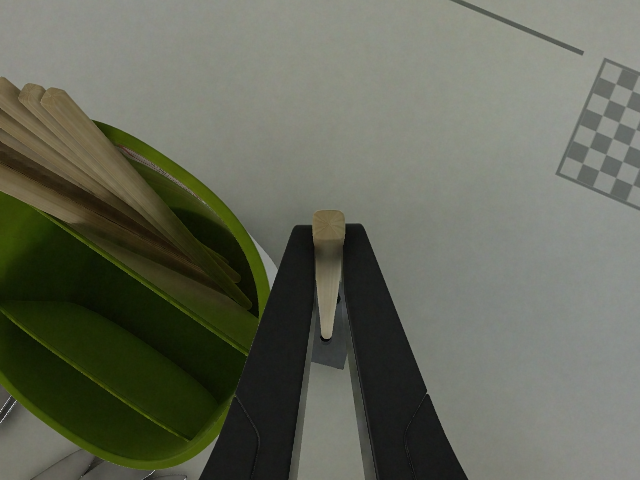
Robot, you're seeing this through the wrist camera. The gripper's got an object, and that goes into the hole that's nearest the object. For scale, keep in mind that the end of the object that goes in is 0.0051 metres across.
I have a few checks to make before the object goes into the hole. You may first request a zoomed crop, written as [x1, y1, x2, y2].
[280, 290, 380, 390]
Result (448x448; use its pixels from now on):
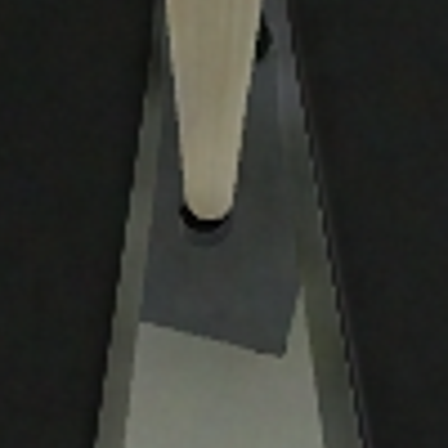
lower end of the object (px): [209, 196]
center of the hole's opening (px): [205, 220]
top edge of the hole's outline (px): [205, 192]
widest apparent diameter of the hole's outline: 56 px
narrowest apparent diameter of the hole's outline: 55 px
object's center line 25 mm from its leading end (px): [209, 171]
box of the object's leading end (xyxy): [185, 173, 232, 220]
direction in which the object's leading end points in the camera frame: [0.01, 0.24, 0.97]
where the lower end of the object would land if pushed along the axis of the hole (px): [209, 194]
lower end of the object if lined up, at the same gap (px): [205, 222]
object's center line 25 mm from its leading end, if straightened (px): [211, 209]
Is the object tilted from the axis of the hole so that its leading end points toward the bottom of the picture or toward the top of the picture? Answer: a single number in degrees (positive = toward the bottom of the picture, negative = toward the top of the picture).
8
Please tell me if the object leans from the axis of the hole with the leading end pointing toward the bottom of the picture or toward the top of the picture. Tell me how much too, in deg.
down, 8°
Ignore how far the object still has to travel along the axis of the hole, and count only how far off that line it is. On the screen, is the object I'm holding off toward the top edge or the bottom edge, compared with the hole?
top
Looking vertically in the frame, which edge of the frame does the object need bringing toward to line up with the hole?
The bottom edge
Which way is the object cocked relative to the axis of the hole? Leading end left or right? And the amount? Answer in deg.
0°
